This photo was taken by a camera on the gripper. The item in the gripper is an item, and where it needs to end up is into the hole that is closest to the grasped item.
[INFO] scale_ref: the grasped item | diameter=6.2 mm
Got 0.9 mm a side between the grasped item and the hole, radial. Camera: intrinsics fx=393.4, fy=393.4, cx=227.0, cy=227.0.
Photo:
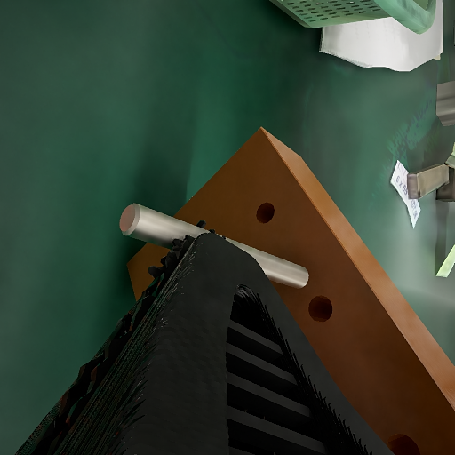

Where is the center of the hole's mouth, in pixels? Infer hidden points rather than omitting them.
[320, 308]
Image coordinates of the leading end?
[300, 277]
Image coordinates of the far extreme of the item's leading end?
[291, 275]
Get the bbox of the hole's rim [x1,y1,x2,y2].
[308, 295, 332, 322]
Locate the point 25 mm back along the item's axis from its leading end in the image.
[239, 256]
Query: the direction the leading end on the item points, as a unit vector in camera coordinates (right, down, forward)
[0.69, 0.28, 0.67]
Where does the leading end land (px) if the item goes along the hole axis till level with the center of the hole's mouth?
[327, 286]
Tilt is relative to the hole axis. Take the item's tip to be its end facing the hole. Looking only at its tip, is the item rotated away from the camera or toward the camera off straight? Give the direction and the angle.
Toward the camera, 4°
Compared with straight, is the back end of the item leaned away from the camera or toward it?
Away from the camera
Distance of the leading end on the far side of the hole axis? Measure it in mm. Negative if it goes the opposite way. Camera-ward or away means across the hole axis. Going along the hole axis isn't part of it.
-0.5
